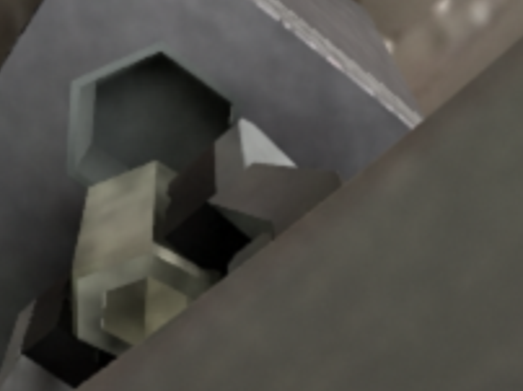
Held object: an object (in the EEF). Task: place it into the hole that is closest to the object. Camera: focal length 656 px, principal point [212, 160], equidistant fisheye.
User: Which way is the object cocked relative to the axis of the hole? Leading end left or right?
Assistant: left

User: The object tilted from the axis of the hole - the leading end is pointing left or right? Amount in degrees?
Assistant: left, 8 degrees

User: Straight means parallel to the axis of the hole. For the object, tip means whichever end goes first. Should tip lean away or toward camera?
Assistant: away

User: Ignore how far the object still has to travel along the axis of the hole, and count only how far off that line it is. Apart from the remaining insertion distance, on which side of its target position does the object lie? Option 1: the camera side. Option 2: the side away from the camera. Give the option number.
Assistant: 2

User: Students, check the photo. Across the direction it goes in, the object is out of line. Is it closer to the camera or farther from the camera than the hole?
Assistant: Farther

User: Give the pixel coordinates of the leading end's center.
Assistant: [150, 223]

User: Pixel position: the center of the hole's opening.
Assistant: [151, 138]

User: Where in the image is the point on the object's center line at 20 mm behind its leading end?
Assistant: [146, 305]

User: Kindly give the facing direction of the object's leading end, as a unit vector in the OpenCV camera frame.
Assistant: [-0.05, -0.49, 0.87]

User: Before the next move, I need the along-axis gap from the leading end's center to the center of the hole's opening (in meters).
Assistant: 0.003 m

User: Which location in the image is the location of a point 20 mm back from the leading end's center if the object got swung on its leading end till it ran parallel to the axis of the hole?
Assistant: [132, 289]

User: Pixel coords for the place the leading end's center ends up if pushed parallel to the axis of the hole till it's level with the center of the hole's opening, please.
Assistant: [153, 215]
